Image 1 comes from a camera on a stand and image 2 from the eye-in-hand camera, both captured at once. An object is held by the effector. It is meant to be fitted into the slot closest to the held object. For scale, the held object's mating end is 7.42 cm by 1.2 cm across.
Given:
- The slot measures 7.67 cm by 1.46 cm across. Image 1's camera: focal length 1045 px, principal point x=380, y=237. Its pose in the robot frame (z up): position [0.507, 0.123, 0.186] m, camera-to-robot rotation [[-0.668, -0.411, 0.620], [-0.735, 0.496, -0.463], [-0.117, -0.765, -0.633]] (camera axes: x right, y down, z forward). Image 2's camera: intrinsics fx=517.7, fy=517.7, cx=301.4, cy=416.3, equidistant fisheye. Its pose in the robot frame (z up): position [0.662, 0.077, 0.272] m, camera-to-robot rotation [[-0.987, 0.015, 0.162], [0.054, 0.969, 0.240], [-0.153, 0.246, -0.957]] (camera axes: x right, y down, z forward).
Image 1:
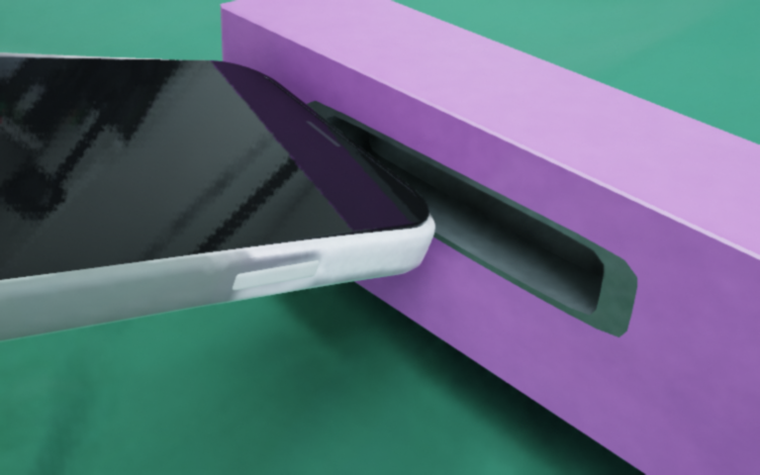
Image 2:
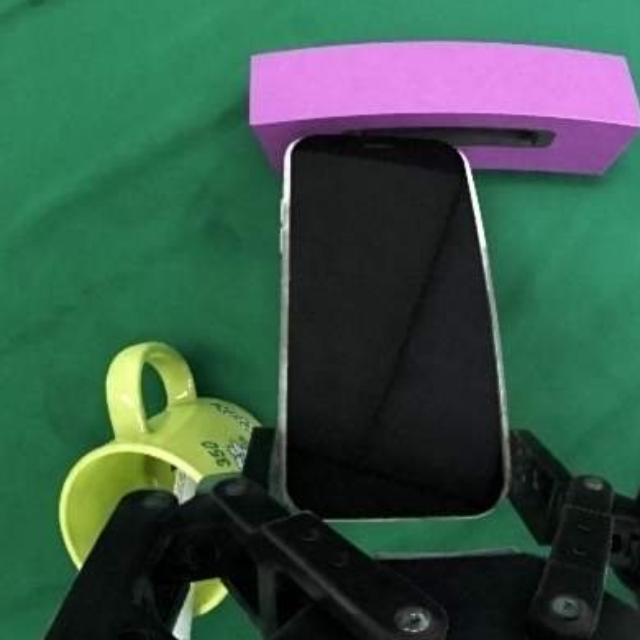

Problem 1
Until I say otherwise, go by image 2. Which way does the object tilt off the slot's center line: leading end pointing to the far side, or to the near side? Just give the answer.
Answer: far side

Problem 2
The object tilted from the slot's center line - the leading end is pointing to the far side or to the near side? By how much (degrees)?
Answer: 15° to the far side

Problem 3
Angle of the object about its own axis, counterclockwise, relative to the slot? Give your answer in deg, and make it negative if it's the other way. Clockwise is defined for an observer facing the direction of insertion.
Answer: -9

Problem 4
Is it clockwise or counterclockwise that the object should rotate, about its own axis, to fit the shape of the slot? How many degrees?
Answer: 9° counterclockwise

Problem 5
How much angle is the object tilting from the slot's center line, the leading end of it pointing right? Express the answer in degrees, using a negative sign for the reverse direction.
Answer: -2

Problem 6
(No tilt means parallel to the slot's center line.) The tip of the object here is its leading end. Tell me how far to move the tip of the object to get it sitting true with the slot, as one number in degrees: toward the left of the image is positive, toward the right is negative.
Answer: -2°
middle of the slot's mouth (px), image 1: x=447, y=206
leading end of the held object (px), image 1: x=340, y=157
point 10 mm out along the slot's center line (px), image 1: x=410, y=222
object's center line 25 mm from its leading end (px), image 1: x=250, y=161
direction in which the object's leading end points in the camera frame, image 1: [0.70, -0.09, 0.71]
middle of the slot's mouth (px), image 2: x=449, y=136
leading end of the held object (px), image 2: x=376, y=142
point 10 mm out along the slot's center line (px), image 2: x=452, y=157
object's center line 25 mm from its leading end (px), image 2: x=380, y=188
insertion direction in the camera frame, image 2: [-0.02, -1.00, -0.02]
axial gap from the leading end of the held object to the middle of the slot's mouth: 2.0 mm
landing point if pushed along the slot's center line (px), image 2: x=375, y=138
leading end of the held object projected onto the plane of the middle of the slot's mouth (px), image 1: x=347, y=154

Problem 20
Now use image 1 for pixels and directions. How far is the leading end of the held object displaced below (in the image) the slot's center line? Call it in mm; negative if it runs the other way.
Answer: -17.6

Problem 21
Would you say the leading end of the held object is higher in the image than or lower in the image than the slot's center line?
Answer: higher
